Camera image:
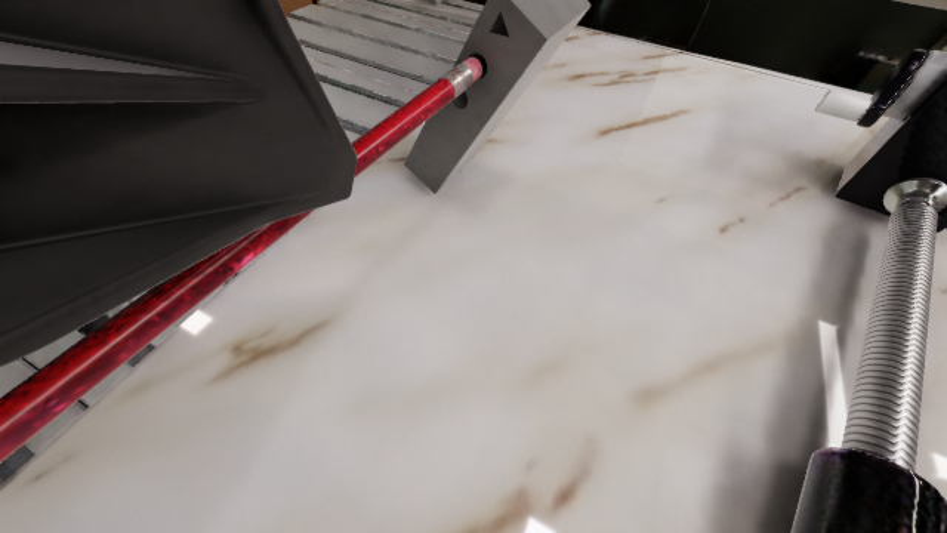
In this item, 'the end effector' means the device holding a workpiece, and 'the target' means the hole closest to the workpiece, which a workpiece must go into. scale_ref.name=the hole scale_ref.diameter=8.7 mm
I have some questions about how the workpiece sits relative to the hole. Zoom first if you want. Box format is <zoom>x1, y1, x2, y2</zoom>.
<zoom>400, 10, 550, 160</zoom>
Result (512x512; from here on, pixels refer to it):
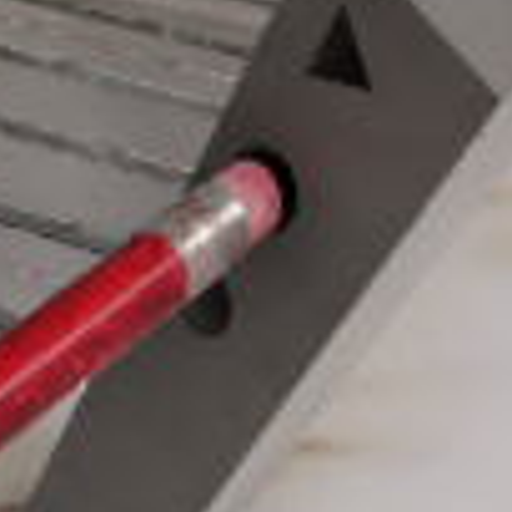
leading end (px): (257, 193)
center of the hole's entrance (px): (262, 191)
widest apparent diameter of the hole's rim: 92 px
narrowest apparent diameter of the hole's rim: 67 px
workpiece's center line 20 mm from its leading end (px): (151, 275)
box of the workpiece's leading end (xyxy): [229, 156, 286, 229]
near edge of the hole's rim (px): (291, 170)
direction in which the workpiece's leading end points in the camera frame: [0.52, -0.69, 0.50]
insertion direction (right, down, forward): [0.51, -0.66, 0.54]
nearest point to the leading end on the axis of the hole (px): (258, 194)
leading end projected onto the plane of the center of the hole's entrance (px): (261, 191)

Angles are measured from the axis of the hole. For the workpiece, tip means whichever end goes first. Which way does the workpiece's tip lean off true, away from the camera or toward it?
Toward

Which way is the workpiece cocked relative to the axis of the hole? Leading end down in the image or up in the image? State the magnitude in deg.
1° up
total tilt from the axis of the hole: 3°
